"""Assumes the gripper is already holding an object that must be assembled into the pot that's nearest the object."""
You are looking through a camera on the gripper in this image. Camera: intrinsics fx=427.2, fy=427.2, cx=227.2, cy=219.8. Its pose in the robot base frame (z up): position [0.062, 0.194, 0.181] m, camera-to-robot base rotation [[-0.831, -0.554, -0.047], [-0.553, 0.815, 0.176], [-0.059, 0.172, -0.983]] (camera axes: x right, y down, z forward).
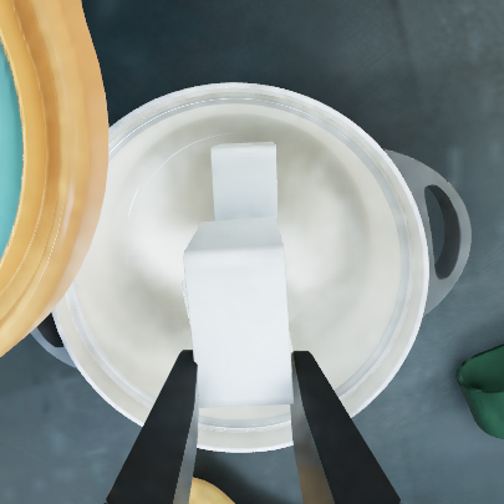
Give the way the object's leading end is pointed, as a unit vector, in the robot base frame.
[0.01, -0.01, -1.00]
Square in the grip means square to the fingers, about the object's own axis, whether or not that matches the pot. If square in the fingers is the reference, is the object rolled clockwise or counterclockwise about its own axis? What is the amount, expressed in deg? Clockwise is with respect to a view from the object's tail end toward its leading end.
Counterclockwise, 5°
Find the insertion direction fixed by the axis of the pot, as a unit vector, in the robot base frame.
[0.00, 0.00, -1.00]
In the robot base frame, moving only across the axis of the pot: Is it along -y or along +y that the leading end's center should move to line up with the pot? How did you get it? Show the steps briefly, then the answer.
Move right ≈ -3.1 mm, along [-0.89, -0.46, 0.00]
Move farther from the camera ≈ 1.7 mm, along [-0.46, 0.89, 0.00]
y: -3.1 × -0.46 + 1.7 × 0.89 = 2.9 mm
Answer: +y
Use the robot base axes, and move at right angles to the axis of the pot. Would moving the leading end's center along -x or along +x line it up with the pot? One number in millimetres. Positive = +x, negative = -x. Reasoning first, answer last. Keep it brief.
Move right ≈ -3.1 mm, along [-0.89, -0.46, 0.00]
Move farther from the camera ≈ 1.7 mm, along [-0.46, 0.89, 0.00]
x: -3.1 × -0.89 + 1.7 × -0.46 = 2.0 mm
Answer: 2.0
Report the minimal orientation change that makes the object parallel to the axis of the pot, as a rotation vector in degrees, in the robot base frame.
[0, 1, 0]
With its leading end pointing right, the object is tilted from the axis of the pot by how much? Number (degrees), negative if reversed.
0
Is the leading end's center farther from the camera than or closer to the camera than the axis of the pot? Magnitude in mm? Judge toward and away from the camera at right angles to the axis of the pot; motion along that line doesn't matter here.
Closer, 1.7 mm
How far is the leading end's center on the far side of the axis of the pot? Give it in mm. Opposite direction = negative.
-1.7
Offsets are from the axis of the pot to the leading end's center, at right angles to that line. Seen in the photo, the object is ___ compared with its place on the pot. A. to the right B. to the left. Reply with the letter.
A
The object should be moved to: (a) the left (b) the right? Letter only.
a
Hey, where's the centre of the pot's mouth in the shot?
[232, 281]
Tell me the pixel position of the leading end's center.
[243, 278]
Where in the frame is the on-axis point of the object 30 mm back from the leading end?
[240, 320]
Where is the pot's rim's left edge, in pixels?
[49, 259]
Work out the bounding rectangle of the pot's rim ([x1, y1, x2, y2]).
[50, 88, 424, 448]
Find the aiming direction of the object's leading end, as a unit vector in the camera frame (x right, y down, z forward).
[0.05, -0.19, 0.98]
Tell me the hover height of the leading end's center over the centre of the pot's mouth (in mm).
0.3 mm
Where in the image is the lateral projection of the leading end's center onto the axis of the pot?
[232, 282]
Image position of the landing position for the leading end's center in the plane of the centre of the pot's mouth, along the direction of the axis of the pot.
[243, 277]
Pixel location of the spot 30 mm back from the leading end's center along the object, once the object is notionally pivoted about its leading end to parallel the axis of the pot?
[239, 318]
